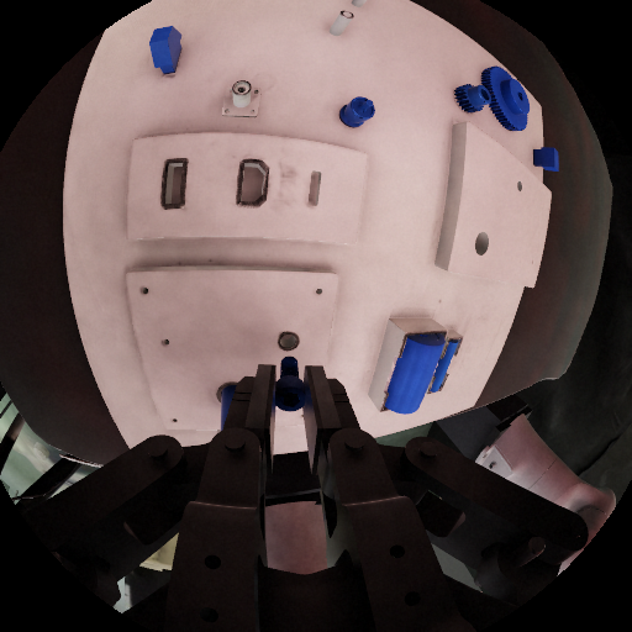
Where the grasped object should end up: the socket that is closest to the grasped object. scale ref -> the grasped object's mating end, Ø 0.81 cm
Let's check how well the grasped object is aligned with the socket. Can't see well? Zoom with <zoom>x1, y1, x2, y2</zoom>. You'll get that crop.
<zoom>200, 290, 330, 420</zoom>
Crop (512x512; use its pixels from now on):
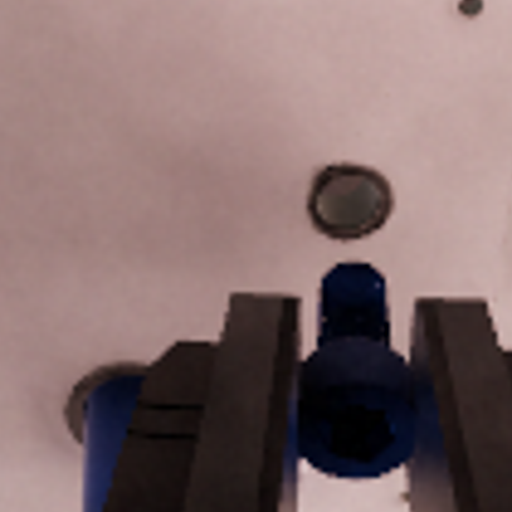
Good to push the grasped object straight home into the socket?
No. Tilt the grasped object's back end 8 degrees right and 7 degrees farther from the camera, pivoting on its leading end. Shift the grasped object 3.0 mm right and 0.7 mm farther from the camera. Then push it straight in.
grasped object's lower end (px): (352, 287)
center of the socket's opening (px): (348, 202)
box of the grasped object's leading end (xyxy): [319, 258, 386, 315]
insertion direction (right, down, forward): [-0.27, -0.40, 0.88]
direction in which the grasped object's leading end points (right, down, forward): [-0.11, -0.34, 0.93]
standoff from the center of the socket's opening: 20.3 mm
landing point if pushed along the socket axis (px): (327, 205)
